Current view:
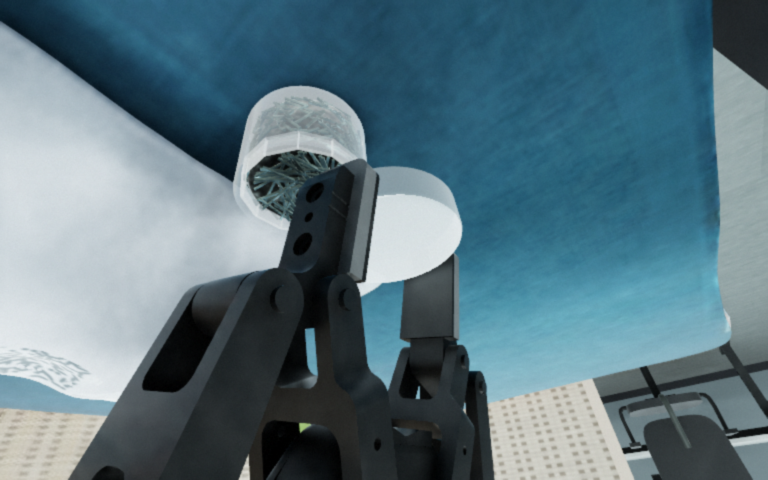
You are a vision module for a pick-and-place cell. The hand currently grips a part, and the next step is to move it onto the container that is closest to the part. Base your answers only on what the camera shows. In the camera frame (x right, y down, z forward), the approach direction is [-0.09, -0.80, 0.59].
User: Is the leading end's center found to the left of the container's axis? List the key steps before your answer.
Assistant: Leading end at [384, 220], container at [304, 195]
Gap along the axis ≈ 12.8 mm
Pushed straight on, it lands at [381, 195]
Its miss has a component of 77.8 px to the right
Scale that way ≈ 2.54 px/mm
Offset = 77.8 / 2.54 = 30.6 mm
=> No
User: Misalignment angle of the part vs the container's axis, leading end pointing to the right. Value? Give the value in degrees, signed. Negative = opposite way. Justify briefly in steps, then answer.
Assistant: Leading end at [384, 220]
10 mm back along its center line: [387, 241]
If it were straight, that would be at [387, 241]
The difference has a component of 0.7 px to the right
At about 2.73 px/mm, that's 0.7 / 2.73 = 0.3 mm
Its rear end leans asin(0.3 / 10) = 2° that way, so its leading end points to the left
=> -2
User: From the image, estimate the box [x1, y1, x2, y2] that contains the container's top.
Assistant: [239, 147, 364, 232]
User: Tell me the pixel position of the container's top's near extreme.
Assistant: [296, 146]
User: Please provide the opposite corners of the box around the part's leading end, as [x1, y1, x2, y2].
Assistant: [312, 166, 455, 259]
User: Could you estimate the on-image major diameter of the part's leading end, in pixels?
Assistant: 143 px
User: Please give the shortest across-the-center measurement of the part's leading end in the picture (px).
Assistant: 92 px
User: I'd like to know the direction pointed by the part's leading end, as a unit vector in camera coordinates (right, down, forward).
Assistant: [-0.12, -0.80, 0.59]
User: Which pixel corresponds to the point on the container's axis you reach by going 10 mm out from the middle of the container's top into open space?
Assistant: [302, 215]
